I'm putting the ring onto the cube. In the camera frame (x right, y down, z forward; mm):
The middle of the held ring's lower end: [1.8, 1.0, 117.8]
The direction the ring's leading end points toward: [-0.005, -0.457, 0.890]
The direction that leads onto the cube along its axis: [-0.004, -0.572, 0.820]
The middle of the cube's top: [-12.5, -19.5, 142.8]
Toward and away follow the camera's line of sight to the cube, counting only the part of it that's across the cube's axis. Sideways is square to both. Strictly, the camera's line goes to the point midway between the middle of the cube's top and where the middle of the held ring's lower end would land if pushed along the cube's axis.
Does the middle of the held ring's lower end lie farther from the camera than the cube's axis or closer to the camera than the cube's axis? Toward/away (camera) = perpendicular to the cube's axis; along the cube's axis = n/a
farther

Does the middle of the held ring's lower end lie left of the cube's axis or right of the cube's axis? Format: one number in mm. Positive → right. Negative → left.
14.3

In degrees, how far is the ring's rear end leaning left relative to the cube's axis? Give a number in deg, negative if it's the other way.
0.5

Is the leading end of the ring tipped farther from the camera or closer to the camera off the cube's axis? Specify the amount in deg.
farther, 7.7°
